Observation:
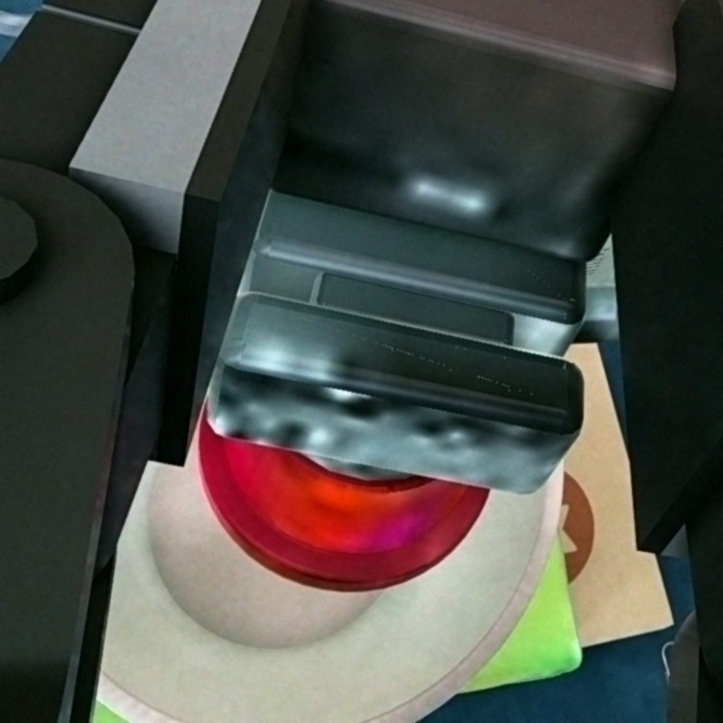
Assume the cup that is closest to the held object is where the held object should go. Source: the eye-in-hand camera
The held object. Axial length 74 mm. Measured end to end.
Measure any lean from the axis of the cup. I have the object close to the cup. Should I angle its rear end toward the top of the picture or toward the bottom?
Bottom

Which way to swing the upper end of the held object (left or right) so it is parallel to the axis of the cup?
left

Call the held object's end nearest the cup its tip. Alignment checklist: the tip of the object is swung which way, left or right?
left

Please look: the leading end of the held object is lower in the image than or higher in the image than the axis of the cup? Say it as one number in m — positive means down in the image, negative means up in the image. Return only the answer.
0.0010
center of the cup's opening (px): (298, 453)
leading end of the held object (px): (346, 453)
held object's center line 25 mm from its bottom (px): (382, 352)
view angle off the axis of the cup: 9 degrees

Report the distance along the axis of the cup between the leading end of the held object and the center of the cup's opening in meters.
Can't tell exactly when looking along the axis: about 0.0000 to 0.0130 m. A look from the side would settle it.
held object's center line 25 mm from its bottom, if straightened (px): (361, 418)
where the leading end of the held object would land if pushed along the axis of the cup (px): (343, 461)
